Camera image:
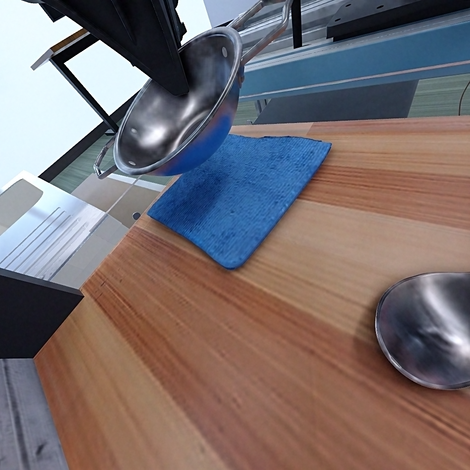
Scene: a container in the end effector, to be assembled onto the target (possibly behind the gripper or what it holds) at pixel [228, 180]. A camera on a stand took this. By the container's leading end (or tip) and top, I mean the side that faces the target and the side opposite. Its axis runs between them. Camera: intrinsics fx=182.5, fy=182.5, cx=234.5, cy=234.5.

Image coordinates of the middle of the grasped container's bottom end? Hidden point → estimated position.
[198, 138]
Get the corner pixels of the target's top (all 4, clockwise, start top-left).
[223, 130], [333, 139], [237, 275], [144, 212]
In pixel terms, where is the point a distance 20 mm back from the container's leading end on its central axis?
[178, 114]
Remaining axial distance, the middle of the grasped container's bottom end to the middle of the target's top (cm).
2.71 cm
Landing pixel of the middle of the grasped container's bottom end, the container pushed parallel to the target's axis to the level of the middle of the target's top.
[215, 169]
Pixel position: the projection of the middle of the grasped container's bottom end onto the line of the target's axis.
[212, 148]
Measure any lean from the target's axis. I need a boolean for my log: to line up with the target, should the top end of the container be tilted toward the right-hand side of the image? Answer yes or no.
yes
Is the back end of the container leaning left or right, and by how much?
Left, 12°
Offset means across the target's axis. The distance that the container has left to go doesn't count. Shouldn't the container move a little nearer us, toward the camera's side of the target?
Yes
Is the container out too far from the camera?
Yes
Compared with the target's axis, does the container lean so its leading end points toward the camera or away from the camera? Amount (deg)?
7 degrees away
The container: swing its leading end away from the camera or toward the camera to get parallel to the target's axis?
Toward
